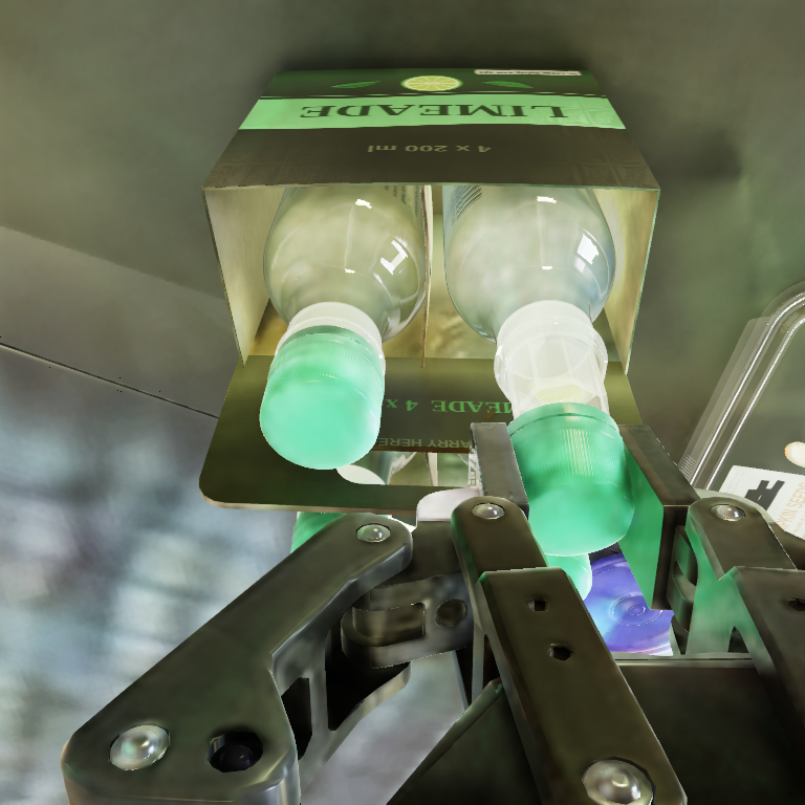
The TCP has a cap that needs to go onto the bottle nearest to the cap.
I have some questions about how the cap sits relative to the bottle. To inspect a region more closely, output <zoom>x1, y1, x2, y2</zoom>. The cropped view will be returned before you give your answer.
<zoom>440, 280, 700, 540</zoom>
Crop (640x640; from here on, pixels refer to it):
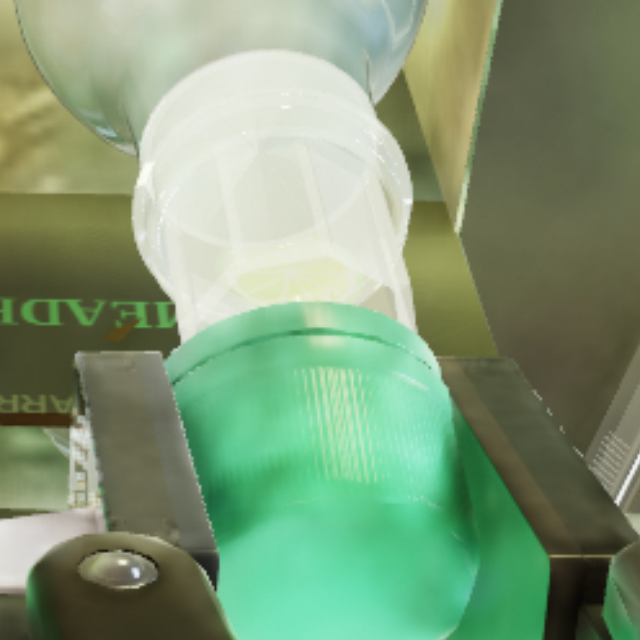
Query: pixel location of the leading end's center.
[291, 400]
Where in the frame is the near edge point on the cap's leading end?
[270, 302]
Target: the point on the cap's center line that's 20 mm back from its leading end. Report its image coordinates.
[323, 591]
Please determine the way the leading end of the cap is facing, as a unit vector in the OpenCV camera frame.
[0.01, -0.72, 0.69]
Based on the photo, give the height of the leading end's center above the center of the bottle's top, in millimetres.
2.1 mm
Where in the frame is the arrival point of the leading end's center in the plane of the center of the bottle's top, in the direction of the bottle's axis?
[288, 384]
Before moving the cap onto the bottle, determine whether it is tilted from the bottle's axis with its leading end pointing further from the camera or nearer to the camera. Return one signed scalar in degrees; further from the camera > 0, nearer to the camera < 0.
-9
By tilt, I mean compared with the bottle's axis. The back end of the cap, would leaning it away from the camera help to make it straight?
No
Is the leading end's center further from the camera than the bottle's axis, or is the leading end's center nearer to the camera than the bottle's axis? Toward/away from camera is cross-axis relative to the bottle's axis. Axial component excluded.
further
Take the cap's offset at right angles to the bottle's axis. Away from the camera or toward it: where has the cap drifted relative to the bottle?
Away from it
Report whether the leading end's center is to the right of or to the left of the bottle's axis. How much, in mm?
left, 1.7 mm
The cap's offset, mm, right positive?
-1.7 mm
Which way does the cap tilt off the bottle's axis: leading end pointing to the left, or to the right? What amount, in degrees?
right, 2°
